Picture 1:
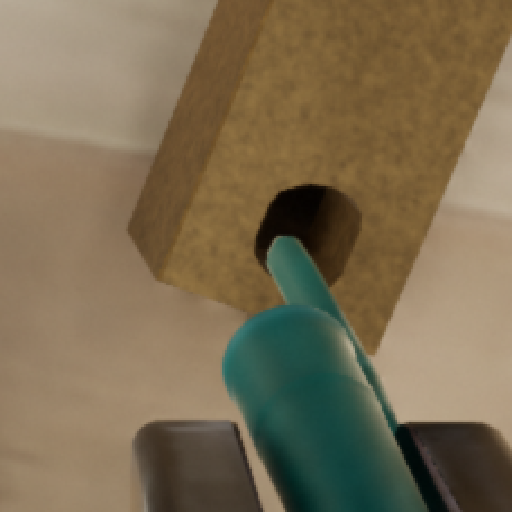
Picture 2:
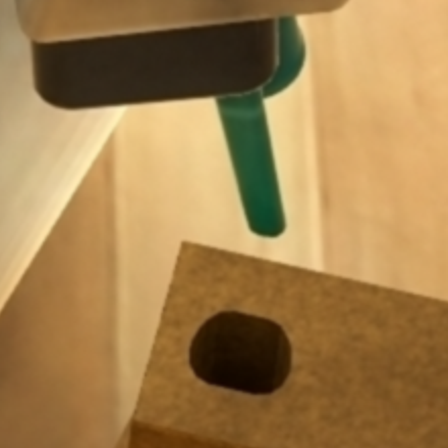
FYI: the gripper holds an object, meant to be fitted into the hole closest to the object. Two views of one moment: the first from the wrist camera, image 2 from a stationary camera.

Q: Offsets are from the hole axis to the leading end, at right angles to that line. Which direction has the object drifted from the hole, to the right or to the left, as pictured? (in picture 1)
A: It has drifted to the left.

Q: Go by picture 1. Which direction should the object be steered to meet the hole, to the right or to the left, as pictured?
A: It should be steered to the right.

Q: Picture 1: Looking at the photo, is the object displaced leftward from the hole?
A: Yes

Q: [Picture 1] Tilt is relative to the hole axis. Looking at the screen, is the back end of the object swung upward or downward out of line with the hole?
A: downward

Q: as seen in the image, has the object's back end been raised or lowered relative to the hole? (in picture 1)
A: it's been lowered.

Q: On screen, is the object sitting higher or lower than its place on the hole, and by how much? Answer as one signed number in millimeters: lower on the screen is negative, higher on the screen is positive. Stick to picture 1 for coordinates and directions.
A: +2.4 mm

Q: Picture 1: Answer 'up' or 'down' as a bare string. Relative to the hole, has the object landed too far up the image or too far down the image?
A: up

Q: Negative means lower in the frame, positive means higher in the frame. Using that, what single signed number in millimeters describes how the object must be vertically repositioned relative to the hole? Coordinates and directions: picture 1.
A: -2.4 mm
